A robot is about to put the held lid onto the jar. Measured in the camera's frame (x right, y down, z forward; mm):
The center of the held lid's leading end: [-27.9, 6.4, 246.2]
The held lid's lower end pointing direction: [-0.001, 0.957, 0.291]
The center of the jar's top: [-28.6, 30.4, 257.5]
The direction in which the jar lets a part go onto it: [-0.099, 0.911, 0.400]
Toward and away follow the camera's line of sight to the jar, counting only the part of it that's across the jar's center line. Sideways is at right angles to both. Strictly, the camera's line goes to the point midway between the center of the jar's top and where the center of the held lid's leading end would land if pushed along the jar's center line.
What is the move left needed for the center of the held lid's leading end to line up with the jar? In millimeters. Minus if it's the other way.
-2
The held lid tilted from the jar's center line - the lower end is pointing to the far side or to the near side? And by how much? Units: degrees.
7 deg to the near side
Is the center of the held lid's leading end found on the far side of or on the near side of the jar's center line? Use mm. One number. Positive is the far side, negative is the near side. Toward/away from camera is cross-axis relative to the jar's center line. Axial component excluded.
-1
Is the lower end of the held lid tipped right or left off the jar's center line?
Right
